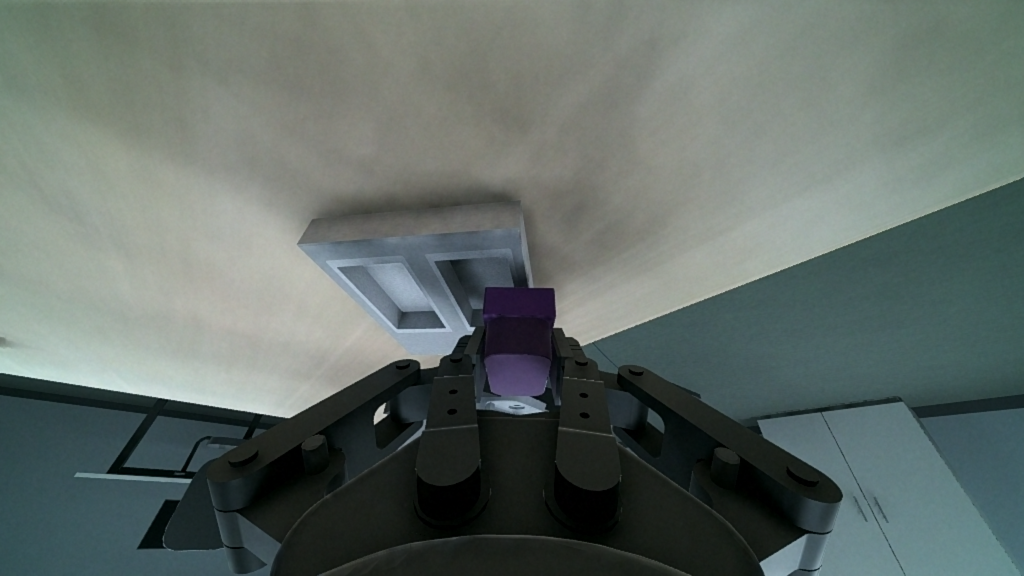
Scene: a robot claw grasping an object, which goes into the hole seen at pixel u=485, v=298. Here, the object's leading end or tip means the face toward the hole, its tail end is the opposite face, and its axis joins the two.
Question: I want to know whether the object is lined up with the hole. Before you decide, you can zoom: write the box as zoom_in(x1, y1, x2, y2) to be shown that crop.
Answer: zoom_in(300, 150, 570, 420)
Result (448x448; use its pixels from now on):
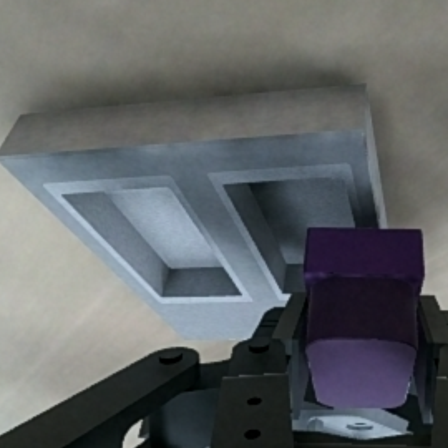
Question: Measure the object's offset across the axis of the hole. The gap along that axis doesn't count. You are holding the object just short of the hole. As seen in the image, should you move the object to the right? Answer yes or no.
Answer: No
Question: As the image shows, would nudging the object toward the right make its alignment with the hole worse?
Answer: Yes
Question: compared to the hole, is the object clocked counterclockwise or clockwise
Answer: clockwise
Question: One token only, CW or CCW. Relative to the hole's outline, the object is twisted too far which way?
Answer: CW
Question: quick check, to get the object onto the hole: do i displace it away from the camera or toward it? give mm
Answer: toward the camera, 6.5 mm
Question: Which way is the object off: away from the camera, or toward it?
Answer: away
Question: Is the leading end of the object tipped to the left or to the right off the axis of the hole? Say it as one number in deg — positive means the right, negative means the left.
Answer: -1
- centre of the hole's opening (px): x=307, y=246
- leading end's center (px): x=362, y=282
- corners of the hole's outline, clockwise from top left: x=221, y=183, x=343, y=176, x=370, y=292, x=282, y=294
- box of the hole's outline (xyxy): [221, 176, 370, 294]
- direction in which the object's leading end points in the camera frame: [0.03, -0.82, 0.57]
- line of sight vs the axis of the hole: 57°
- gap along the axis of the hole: 8.1 mm
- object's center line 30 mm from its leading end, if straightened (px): x=359, y=372
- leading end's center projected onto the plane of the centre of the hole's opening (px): x=363, y=260
